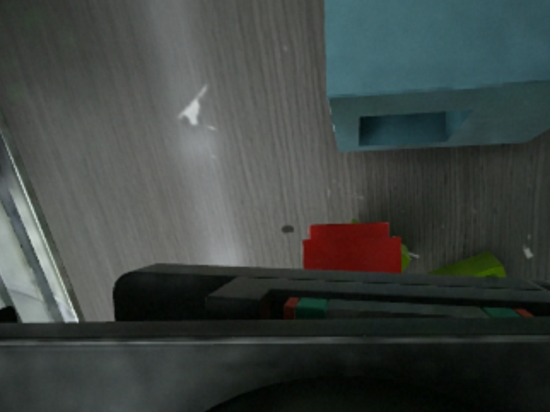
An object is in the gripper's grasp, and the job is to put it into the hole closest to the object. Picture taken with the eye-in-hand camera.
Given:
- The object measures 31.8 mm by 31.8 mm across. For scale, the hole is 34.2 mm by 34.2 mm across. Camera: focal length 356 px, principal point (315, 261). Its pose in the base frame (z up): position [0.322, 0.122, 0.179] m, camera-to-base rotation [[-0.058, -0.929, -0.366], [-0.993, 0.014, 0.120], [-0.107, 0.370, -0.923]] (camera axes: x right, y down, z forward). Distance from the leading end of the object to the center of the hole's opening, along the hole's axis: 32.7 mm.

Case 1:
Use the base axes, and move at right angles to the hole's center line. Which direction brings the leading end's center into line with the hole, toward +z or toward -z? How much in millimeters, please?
-z, 0.8 mm
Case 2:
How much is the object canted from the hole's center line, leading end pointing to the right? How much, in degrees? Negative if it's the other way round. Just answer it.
-1
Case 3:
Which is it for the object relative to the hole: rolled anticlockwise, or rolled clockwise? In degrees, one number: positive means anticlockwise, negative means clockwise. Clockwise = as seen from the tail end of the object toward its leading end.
-9
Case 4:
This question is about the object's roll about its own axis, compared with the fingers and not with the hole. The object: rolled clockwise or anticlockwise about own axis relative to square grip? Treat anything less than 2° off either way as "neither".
clockwise
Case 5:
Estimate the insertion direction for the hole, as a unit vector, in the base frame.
[0.95, 0.00, -0.32]
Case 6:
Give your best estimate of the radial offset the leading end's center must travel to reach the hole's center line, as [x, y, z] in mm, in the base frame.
[-0.3, -22.6, -0.8]
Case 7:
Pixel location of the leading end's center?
(345, 225)
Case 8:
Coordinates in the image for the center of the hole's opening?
(408, 130)
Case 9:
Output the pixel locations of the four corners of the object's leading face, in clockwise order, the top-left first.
(309, 223), (391, 221), (374, 226), (307, 228)
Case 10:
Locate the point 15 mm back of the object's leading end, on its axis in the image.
(346, 266)
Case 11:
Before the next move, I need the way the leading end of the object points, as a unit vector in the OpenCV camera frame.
[-0.03, -1.00, -0.05]
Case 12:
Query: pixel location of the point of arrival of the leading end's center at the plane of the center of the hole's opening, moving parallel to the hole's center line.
(343, 133)
